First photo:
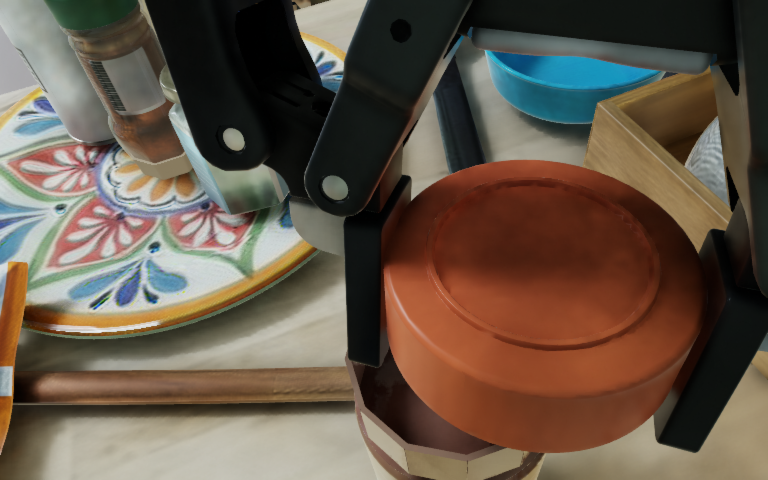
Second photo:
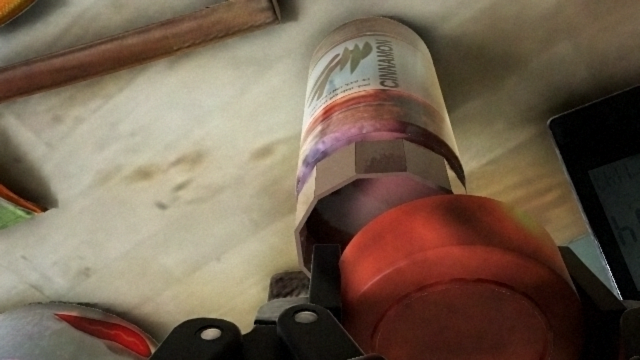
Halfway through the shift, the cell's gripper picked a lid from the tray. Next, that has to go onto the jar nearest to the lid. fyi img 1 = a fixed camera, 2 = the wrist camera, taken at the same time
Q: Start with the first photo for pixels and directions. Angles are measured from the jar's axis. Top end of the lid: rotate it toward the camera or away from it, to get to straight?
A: Toward
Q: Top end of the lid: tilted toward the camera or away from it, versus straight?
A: Away
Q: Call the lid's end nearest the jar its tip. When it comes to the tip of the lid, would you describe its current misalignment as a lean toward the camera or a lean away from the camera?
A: Toward
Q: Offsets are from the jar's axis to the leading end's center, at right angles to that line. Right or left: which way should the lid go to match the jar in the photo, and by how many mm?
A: Left, 15 mm
